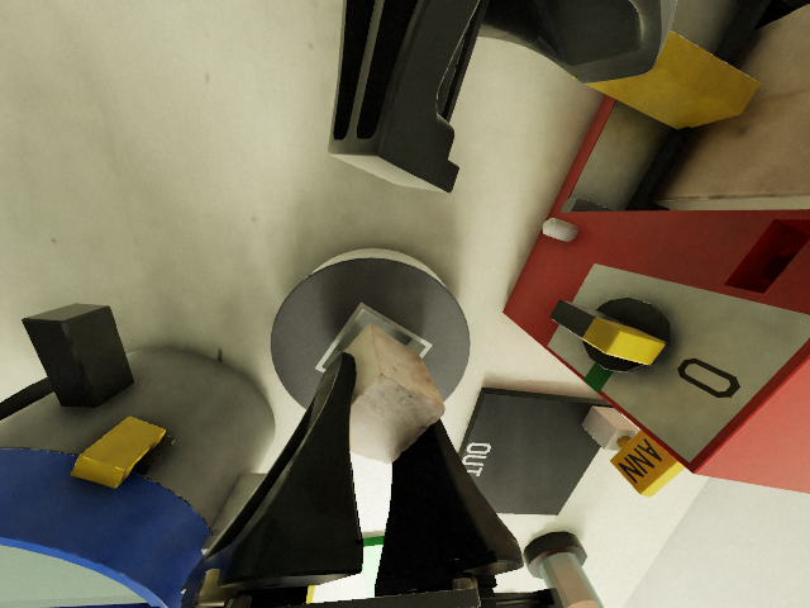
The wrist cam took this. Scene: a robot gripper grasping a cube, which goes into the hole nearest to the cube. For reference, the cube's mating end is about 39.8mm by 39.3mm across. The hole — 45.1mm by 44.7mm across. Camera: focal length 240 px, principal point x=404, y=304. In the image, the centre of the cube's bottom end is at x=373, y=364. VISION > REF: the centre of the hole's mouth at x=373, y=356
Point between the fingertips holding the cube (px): x=377, y=378
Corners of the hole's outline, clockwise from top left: x=361, y=307, x=426, y=346, x=384, y=398, x=321, y=367
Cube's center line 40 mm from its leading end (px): x=384, y=425
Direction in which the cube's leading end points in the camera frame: [-0.23, -0.40, 0.89]
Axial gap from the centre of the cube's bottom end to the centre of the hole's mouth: 8.0 mm
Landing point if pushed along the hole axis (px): x=374, y=356
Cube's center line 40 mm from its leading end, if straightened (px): x=369, y=422

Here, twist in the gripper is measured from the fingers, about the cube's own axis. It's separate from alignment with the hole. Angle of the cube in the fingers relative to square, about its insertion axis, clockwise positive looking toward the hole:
+6°

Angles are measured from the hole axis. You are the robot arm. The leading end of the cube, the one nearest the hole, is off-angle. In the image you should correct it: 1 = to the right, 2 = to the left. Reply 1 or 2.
1

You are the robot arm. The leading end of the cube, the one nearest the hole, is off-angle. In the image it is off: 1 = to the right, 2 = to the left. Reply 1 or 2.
2

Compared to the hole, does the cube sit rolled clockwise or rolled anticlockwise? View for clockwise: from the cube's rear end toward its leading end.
Clockwise
